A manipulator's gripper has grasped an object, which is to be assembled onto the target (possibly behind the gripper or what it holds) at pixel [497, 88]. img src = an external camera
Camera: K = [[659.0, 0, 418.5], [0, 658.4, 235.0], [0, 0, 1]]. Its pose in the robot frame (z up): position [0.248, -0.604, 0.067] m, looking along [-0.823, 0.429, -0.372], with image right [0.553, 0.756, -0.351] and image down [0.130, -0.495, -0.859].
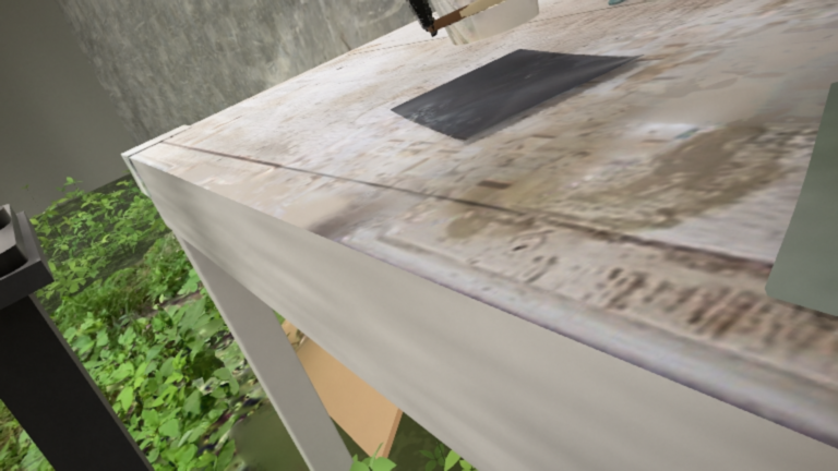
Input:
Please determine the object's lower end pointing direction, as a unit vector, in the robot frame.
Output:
[0.11, -0.05, -0.99]
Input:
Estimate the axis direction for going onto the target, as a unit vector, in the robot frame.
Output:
[0.00, 0.00, -1.00]
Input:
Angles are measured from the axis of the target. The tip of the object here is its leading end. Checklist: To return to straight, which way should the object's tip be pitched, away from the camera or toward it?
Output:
The tip should be pitched 7° away from the camera.
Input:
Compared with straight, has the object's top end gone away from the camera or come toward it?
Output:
Away
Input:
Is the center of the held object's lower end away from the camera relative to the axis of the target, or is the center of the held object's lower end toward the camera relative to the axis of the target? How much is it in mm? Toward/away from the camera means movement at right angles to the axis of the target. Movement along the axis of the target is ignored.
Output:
Unclear from this view: probably between 2.0 mm toward and 8.0 mm away. I'd look again from closer, or from another side.
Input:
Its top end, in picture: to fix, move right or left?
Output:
right
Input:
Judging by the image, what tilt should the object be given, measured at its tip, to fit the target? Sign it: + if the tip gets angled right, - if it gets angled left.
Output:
-2°
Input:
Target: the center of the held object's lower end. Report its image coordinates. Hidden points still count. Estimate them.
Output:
(473, 14)
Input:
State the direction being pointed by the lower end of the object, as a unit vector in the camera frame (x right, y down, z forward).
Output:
[0.38, 0.89, 0.26]
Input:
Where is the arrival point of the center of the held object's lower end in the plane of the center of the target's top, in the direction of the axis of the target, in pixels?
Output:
(497, 88)
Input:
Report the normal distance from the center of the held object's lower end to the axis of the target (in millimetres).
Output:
0.6
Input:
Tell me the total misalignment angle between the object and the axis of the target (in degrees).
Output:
7
